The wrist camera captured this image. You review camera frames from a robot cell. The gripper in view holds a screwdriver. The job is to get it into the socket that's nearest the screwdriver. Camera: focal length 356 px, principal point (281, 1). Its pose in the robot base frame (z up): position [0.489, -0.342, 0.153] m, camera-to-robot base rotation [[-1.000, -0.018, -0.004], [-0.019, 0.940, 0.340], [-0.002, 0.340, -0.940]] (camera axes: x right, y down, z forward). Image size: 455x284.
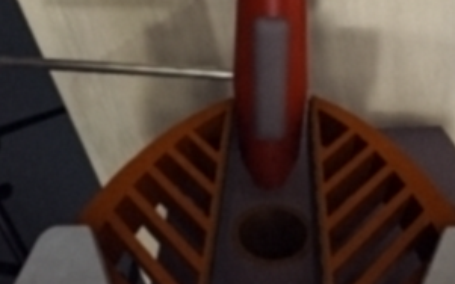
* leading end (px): (269, 182)
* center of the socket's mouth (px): (273, 232)
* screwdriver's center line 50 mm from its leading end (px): (271, 60)
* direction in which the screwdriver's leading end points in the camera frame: [-0.02, 0.95, 0.32]
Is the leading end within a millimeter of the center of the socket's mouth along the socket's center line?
no
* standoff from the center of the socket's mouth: 14.0 mm
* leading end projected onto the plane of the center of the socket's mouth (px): (268, 210)
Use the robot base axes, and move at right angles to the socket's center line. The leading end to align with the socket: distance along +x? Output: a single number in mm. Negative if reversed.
-2.0
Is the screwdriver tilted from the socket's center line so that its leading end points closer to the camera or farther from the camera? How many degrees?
closer, 1°
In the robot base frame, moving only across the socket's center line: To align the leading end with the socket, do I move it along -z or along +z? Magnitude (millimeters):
+z, 8.6 mm
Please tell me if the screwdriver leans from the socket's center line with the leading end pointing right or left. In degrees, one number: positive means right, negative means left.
1
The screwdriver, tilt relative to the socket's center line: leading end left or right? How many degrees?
right, 1°
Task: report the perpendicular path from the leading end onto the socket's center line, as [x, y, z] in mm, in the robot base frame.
[-2.0, 0.0, 8.6]
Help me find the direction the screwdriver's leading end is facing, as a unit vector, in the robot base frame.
[0.00, 1.00, 0.02]
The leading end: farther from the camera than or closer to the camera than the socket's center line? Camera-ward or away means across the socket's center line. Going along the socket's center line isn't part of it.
farther
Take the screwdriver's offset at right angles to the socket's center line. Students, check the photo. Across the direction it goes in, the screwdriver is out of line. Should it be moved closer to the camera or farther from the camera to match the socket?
Closer
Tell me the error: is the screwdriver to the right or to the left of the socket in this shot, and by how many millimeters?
To the left, 2.0 millimeters
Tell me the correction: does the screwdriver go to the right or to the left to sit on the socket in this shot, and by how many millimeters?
To the right, 2.0 millimeters
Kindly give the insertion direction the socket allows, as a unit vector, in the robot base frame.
[0.02, 1.00, 0.00]
